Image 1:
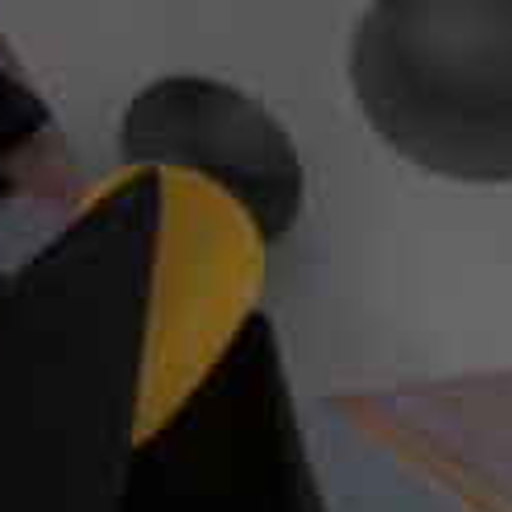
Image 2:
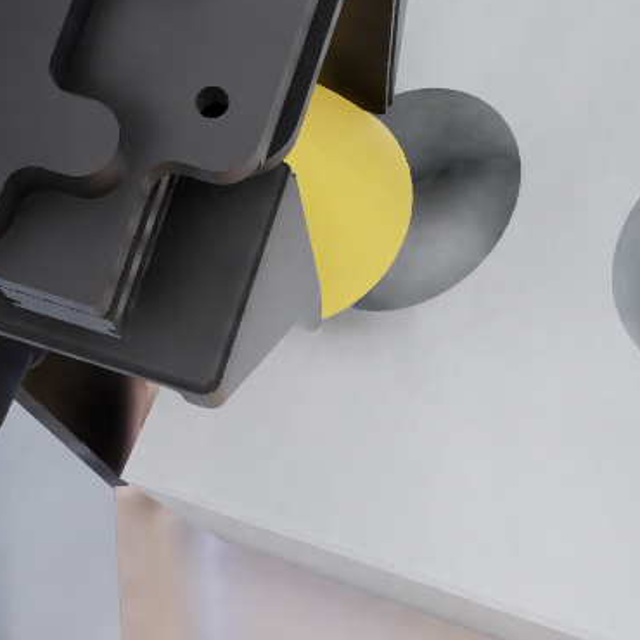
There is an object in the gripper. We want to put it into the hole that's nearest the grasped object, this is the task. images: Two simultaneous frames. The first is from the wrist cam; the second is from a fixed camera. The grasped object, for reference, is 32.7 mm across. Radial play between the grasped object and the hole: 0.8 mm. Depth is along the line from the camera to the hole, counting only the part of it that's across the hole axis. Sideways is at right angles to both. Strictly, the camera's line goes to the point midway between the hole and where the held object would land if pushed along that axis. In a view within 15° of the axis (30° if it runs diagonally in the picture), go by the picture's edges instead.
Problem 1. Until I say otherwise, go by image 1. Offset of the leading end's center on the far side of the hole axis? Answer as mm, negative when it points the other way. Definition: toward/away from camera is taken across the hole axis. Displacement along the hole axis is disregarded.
12
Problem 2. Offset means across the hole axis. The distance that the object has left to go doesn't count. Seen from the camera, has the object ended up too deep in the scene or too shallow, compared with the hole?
Too deep
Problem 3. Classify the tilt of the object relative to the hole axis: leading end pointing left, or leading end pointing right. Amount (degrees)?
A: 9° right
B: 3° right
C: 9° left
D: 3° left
C
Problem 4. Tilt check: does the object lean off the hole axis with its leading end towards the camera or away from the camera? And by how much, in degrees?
away, 6°
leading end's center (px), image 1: (170, 242)
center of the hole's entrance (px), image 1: (208, 165)
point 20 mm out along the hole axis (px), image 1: (151, 241)
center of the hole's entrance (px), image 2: (401, 196)
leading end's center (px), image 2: (298, 212)
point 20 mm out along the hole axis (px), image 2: (333, 124)
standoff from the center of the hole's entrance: 7 mm
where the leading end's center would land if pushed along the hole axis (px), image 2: (324, 236)
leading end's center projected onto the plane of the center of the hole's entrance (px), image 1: (190, 215)
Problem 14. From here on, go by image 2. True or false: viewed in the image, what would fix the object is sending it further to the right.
True
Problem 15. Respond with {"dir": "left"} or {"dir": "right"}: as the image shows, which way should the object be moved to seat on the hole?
{"dir": "right"}
